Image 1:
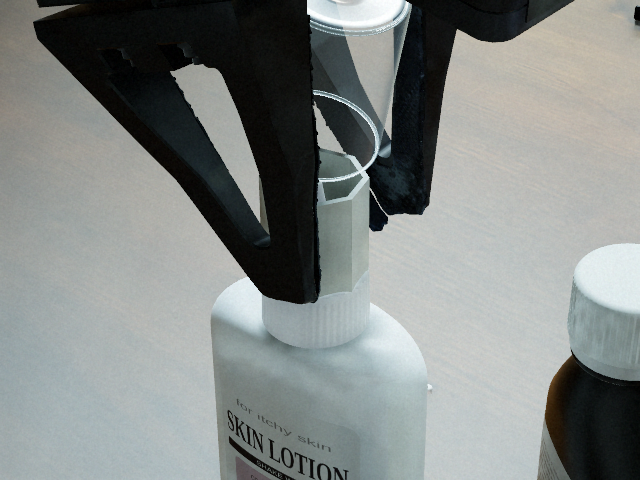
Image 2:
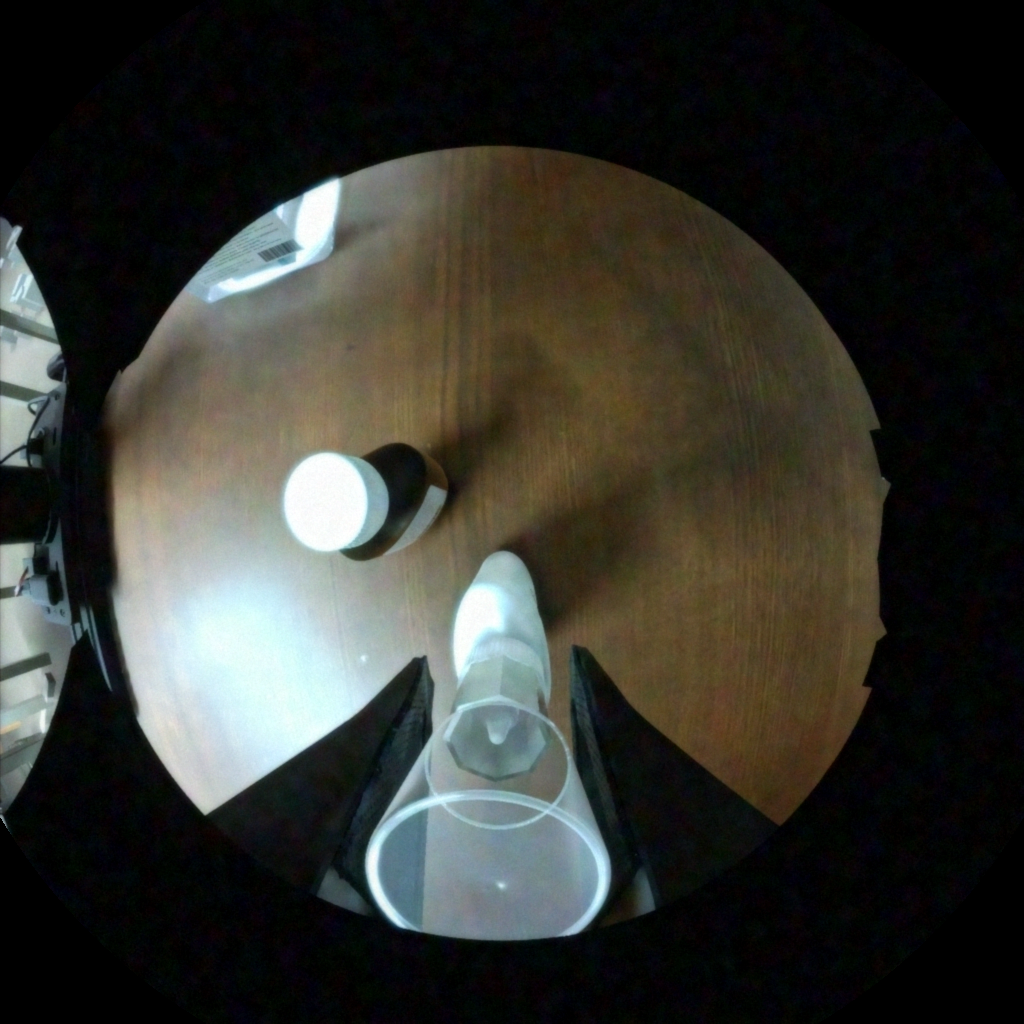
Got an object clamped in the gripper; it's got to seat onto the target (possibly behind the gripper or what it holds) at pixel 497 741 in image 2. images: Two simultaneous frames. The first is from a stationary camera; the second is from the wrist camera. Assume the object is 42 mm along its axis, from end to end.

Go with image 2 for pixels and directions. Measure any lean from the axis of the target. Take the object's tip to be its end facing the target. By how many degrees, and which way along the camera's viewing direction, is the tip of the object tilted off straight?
14° away from the camera

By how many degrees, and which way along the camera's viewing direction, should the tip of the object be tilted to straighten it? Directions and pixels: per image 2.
14° toward the camera

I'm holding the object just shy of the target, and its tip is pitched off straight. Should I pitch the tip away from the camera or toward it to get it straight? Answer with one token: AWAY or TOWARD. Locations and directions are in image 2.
TOWARD
